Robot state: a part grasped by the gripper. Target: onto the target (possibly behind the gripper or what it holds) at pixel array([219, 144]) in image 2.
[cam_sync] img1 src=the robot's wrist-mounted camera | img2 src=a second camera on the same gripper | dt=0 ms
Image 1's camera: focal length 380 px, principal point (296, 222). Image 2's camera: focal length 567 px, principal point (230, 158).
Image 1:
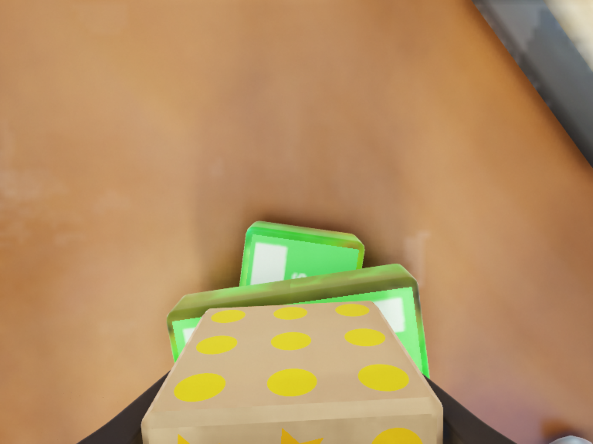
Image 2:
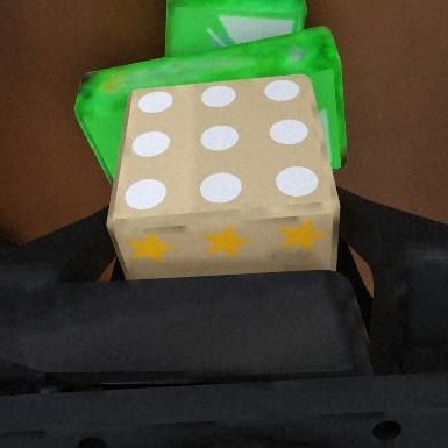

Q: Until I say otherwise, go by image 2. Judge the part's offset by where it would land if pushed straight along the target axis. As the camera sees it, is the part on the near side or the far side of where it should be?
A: the near side

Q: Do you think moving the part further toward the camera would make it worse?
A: Yes

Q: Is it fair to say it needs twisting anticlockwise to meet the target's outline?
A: Yes

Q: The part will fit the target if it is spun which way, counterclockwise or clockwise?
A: counterclockwise

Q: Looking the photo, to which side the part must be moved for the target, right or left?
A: Left
